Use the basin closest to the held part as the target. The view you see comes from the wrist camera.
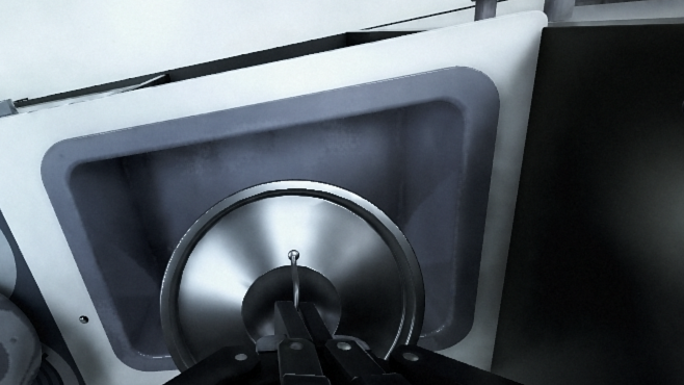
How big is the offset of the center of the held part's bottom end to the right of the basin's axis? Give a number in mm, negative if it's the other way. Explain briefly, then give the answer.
Leading end at (288, 304), basin at (265, 255)
Gap along the axis ≈ 62.4 mm
Pushed straight in, it lands at (280, 240)
Its miss has a component of 16.3 px right
Scale that way ≈ 1.6 px/mm
Offset = 16.3 / 1.6 = 10.2 mm
So: 10.2

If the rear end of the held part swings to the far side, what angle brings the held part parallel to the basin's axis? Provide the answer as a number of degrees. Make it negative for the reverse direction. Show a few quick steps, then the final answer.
Leading end at (288, 304)
10 mm back along its center line: (291, 313)
If it were straight, that would be at (289, 318)
The difference has a component of 4.5 px to the near side
At about 1.75 px/mm, that's 4.5 / 1.75 = 2.6 mm
Its rear end leans asin(2.6 / 10) = 15° that way, so its leading end points to the far side
So: 15

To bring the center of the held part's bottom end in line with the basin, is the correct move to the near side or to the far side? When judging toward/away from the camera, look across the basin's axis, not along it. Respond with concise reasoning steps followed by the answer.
Leading end at (288, 304), basin at (265, 255)
Gap along the axis ≈ 62.4 mm
Pushed straight in, it lands at (280, 240)
Its miss has a component of 14.6 px to the near side
Scale that way ≈ 1.37 px/mm
Offset = 14.6 / 1.37 = 10.7 mm
So: far side

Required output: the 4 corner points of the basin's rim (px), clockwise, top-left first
(58, 166), (469, 94), (449, 335), (134, 359)

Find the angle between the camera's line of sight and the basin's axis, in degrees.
31°
